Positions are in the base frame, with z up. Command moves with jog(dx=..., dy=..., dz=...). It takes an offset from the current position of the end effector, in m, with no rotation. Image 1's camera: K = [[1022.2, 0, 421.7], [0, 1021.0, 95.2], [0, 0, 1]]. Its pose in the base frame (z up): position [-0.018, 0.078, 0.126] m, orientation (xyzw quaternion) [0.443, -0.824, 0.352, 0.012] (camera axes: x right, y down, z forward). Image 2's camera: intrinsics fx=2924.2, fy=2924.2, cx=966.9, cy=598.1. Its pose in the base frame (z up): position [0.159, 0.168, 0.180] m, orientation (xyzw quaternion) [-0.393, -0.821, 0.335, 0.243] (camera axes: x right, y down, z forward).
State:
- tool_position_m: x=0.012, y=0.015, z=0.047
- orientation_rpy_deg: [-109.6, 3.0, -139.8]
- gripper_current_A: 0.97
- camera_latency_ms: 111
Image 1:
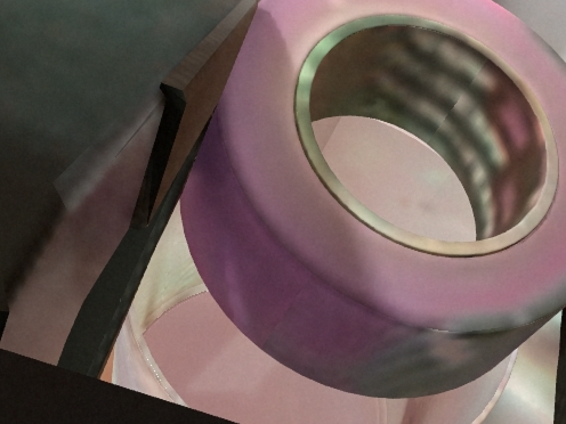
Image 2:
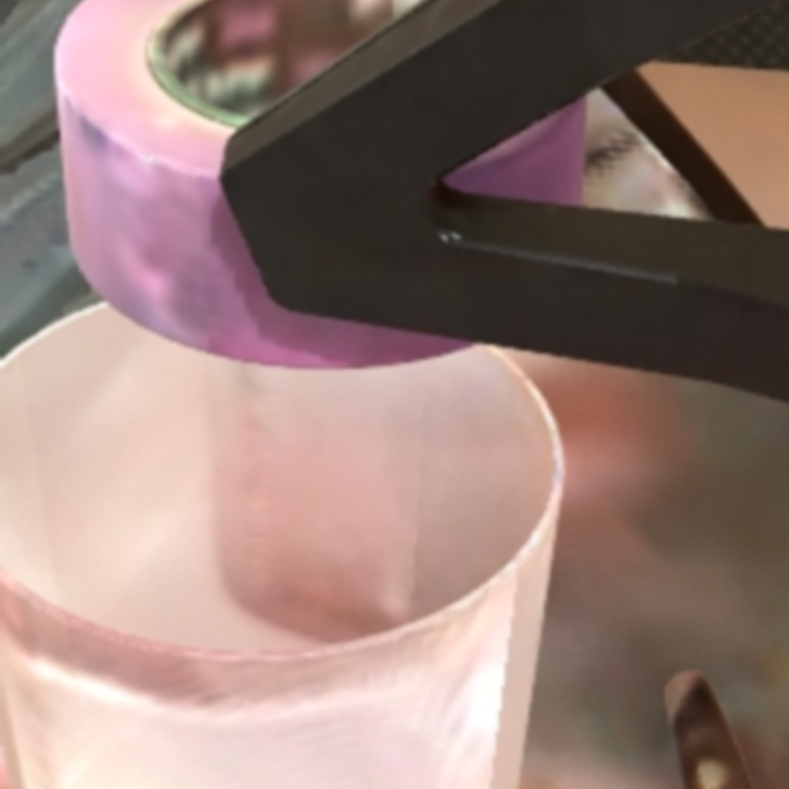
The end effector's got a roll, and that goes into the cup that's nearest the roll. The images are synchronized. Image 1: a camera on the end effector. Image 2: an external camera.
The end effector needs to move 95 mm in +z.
jog(dx=0.000, dy=0.000, dz=0.095)
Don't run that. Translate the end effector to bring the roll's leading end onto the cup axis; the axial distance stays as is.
jog(dx=0.003, dy=-0.006, dz=0.000)
